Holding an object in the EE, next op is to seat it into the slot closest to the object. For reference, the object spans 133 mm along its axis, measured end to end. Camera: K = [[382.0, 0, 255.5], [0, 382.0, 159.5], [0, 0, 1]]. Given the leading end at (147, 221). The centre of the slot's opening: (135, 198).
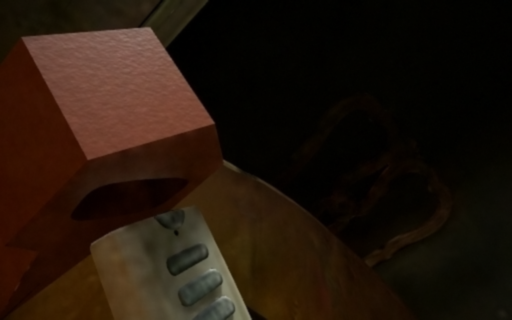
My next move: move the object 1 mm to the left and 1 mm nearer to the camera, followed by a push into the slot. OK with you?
Not yet. That move goes the wrong way. Tilt the object's back end 6 degrees to the right and 11 degrees nearer to the camera, pivoting on its leading end. Move the object 1 mm to the right and 1 mm nearer to the camera. Then guide it straight in.
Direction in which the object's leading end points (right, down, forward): [-0.42, -0.90, 0.12]
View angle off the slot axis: 70 degrees
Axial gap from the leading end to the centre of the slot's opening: 10 mm
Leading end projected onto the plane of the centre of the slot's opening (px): (134, 199)
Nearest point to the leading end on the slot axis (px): (148, 220)
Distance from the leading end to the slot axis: 1 mm
